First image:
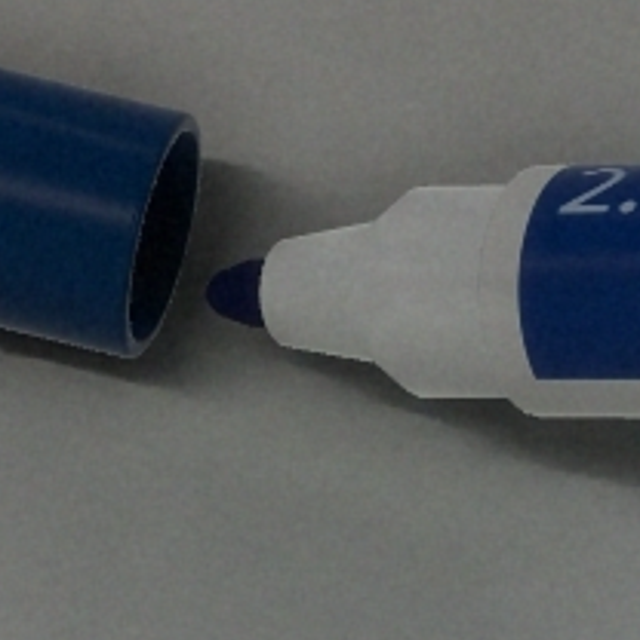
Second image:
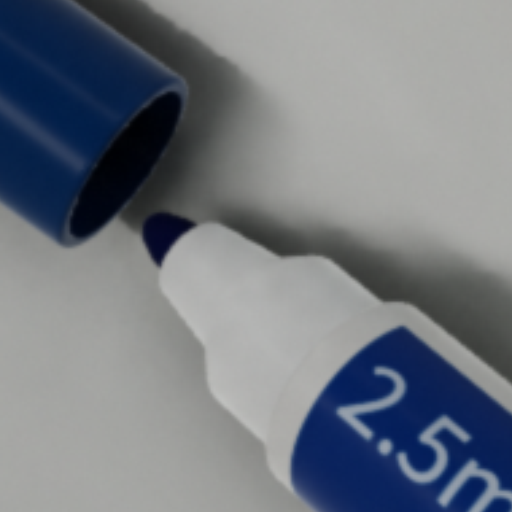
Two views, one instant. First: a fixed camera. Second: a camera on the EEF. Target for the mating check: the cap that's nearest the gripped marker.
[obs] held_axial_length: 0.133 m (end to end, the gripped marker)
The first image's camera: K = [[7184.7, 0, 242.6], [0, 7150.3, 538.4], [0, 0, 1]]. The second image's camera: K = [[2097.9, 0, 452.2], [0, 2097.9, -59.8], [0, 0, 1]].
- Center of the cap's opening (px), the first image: (164, 236)
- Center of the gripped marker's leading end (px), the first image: (206, 293)
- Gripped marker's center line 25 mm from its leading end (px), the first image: (552, 291)
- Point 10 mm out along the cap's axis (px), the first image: (314, 272)
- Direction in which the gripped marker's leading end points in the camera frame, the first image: [-0.85, -0.01, 0.52]
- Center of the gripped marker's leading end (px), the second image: (148, 220)
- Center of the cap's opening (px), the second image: (126, 165)
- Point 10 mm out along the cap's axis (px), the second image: (227, 236)
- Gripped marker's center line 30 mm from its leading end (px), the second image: (402, 439)
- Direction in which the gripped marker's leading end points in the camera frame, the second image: [-0.69, -0.44, 0.58]
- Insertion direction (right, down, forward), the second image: [-0.82, -0.54, 0.20]
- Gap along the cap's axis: 3.7 mm
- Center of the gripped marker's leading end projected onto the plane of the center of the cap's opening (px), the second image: (111, 194)
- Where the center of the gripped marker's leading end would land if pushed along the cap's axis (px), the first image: (151, 279)

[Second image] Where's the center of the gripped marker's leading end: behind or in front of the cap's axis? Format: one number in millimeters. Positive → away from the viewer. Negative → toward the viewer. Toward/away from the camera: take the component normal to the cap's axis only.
1.4

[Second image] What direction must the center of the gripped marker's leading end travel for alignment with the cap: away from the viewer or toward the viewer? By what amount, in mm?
Toward, 1.4 mm

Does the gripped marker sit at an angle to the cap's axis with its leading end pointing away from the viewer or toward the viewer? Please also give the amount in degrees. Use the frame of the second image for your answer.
Away, 23°

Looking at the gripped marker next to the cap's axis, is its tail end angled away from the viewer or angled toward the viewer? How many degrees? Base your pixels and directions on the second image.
Toward, 23°

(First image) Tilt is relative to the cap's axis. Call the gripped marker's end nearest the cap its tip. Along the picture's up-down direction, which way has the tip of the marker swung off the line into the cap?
Downward

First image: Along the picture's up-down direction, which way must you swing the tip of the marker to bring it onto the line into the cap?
Upward

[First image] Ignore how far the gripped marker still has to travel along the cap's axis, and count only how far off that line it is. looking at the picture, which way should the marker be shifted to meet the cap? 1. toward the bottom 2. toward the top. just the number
2
